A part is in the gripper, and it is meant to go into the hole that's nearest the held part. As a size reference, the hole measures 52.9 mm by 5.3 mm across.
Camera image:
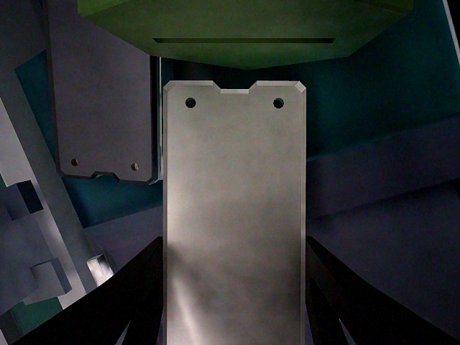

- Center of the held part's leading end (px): (234, 81)
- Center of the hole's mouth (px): (241, 40)
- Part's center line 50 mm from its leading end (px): (234, 217)
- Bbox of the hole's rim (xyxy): [151, 38, 337, 43]
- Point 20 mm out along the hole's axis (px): (239, 110)
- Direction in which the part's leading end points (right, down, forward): [0.00, -1.00, -0.01]
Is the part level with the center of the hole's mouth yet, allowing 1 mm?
No
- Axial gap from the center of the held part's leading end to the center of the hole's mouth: 9 mm
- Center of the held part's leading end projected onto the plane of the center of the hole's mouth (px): (235, 55)
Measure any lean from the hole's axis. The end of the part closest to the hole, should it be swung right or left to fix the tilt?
It should be swung right.
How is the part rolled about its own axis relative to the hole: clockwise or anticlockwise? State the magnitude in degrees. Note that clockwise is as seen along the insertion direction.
Clockwise, 6°
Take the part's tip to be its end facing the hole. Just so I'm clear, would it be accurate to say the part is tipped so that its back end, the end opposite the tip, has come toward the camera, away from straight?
Yes
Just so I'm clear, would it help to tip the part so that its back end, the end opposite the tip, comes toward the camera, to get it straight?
No
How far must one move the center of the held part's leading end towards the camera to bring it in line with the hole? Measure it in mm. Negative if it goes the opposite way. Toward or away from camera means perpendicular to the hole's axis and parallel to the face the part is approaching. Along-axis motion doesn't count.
20
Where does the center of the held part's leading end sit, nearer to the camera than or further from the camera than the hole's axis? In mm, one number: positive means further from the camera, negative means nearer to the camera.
20
